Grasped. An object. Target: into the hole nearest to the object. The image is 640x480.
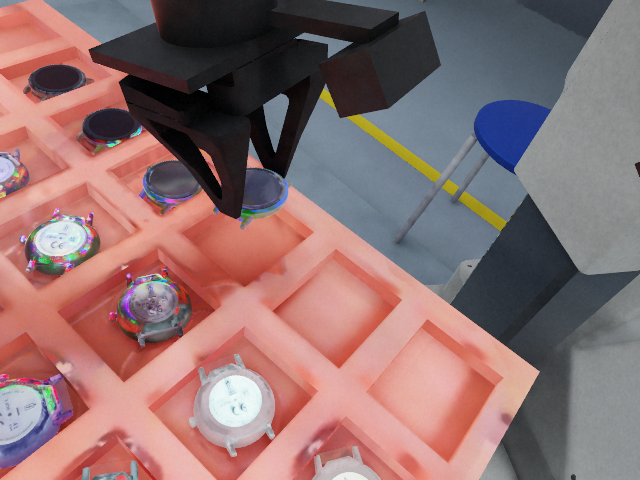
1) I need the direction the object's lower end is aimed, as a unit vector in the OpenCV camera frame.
[-0.07, 0.69, 0.72]
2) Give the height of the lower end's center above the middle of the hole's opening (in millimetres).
31.8
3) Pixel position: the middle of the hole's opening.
(250, 232)
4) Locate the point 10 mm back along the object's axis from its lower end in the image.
(253, 188)
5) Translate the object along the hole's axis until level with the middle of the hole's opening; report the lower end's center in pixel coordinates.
(250, 233)
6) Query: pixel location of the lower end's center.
(253, 200)
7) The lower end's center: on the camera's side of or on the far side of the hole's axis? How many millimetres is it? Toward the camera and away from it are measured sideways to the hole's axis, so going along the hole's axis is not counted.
0.8 mm to the camera's side
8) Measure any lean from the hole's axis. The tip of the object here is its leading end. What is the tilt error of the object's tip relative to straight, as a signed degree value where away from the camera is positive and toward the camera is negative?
-3°
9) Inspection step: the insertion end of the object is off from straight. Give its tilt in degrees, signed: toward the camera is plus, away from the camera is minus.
3°
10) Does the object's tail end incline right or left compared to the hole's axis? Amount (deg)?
6° left
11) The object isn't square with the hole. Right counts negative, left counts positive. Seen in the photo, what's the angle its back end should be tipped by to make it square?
-6°
